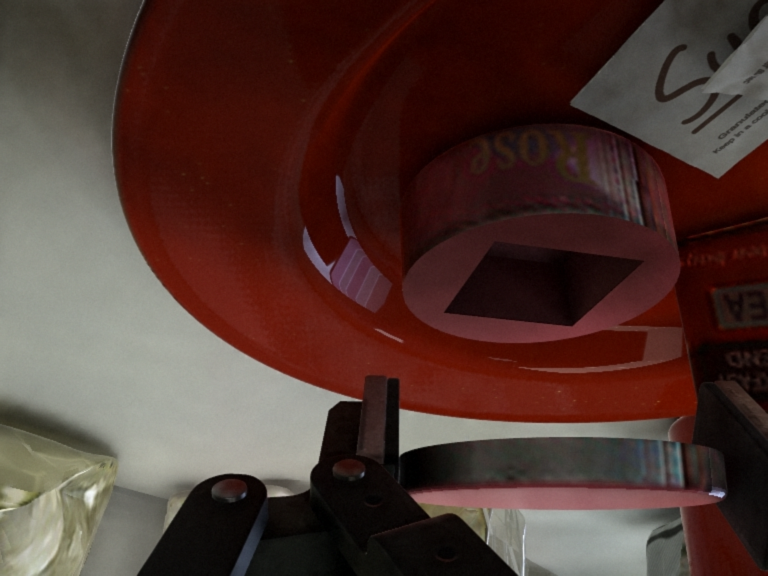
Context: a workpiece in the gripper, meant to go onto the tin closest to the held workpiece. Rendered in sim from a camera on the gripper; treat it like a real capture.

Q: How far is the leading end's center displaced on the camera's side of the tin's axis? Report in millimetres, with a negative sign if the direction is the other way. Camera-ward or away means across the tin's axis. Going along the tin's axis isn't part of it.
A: 3.8
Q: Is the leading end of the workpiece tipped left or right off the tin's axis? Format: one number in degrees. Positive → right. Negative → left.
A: 3.2
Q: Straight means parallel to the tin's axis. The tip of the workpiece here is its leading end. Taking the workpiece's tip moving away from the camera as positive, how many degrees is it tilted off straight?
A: -7.8°
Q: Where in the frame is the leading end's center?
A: (554, 460)
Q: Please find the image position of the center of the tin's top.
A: (537, 288)
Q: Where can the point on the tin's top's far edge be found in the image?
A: (543, 342)
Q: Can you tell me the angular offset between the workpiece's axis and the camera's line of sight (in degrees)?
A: 83.3°
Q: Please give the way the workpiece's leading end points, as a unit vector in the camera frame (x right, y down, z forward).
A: [0.02, -0.94, 0.34]
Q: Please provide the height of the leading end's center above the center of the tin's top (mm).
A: 42.9 mm
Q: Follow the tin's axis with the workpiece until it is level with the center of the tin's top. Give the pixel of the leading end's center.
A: (534, 281)
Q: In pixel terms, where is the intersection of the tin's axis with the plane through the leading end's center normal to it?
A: (557, 464)
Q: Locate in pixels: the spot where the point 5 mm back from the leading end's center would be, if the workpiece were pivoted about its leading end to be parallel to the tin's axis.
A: (557, 484)
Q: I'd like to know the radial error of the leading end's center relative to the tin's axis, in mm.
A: 3.9 mm
